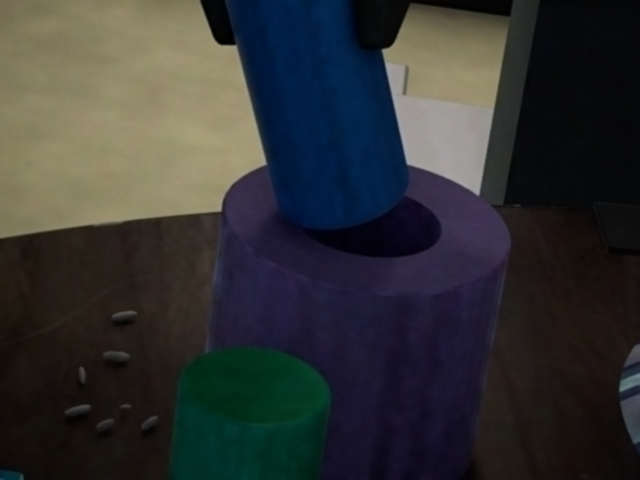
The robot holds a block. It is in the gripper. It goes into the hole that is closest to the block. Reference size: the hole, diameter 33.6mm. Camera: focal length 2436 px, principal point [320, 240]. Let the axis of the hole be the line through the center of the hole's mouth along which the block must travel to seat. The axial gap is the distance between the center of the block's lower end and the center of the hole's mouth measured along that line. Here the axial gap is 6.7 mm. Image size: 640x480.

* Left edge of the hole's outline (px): [291, 209]
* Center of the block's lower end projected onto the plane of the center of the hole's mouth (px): [340, 219]
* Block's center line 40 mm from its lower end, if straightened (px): [368, 26]
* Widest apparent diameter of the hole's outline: 151 px
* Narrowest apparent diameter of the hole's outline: 70 px
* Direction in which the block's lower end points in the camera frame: [0.21, 0.81, 0.54]
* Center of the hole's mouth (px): [367, 220]
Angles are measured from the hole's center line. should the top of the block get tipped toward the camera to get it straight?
no
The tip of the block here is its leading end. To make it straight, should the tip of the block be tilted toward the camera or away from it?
The tip should be tilted 7° toward the camera.
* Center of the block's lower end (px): [343, 192]
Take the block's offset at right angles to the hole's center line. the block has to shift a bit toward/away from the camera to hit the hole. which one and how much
away, 1.6 mm
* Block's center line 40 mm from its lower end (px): [305, 36]
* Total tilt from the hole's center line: 20°
